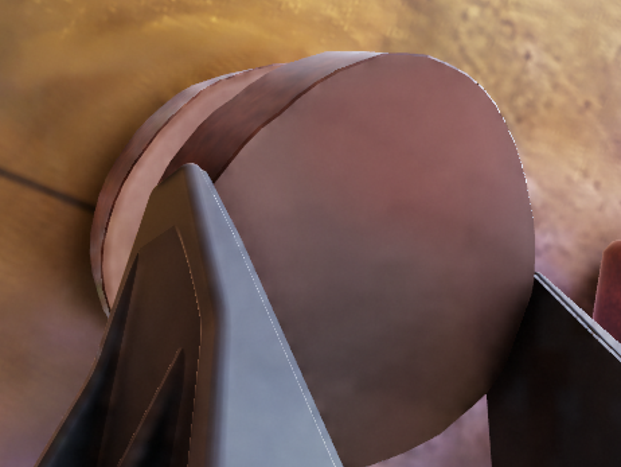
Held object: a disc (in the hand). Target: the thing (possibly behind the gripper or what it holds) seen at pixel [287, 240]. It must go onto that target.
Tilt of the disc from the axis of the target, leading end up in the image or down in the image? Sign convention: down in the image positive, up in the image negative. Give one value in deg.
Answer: -6
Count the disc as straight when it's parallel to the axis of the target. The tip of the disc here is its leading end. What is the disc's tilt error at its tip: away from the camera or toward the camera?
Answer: The tip is off by 7° toward the camera.
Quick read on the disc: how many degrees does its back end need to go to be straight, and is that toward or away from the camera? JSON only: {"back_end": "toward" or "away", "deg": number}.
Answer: {"back_end": "toward", "deg": 7}
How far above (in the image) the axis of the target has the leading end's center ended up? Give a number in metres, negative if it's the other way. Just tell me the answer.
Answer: 0.001
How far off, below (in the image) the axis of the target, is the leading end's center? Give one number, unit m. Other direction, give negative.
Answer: -0.001
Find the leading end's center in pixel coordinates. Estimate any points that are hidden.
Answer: (318,246)
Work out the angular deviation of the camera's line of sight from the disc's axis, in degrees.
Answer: 31°
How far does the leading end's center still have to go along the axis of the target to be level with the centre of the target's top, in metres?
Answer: 0.015 m
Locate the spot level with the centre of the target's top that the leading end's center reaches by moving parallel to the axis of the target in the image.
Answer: (289,236)
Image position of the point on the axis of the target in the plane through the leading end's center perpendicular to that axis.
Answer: (317,250)
